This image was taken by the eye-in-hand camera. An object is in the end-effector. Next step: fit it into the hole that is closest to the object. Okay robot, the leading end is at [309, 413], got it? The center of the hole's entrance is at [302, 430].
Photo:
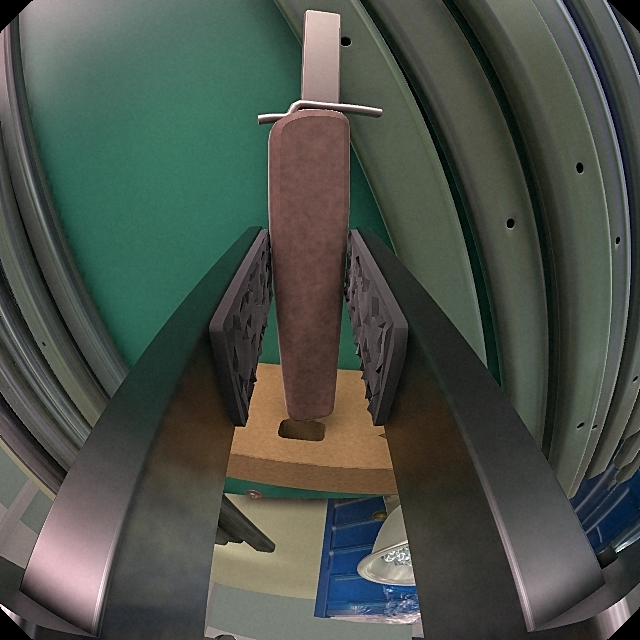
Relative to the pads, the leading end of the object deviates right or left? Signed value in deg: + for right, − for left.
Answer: 0
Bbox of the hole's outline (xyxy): [277, 419, 326, 441]
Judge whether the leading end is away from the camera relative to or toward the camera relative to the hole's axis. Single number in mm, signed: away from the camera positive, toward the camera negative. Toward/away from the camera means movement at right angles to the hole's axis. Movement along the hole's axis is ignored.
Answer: +0.3
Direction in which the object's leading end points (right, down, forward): [-0.02, 0.89, 0.46]
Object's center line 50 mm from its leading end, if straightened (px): [308, 296]
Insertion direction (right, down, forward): [-0.01, 0.88, 0.48]
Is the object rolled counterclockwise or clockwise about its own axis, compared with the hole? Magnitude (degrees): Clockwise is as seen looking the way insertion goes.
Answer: Counterclockwise, 20°
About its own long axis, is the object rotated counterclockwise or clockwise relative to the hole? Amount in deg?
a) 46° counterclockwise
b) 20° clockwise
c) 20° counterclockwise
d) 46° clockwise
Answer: c
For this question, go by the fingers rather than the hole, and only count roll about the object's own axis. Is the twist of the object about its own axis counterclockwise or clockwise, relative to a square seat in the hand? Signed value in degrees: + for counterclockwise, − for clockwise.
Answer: +12
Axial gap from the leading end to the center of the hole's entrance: 9.6 mm
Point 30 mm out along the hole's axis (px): [299, 374]
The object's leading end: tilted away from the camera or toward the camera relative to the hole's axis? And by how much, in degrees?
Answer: Toward, 2°
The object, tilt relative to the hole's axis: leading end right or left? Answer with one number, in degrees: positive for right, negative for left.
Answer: -1
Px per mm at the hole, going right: 2.4
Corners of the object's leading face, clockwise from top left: [288, 408], [325, 403], [331, 418], [292, 425]
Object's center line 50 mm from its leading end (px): [309, 295]
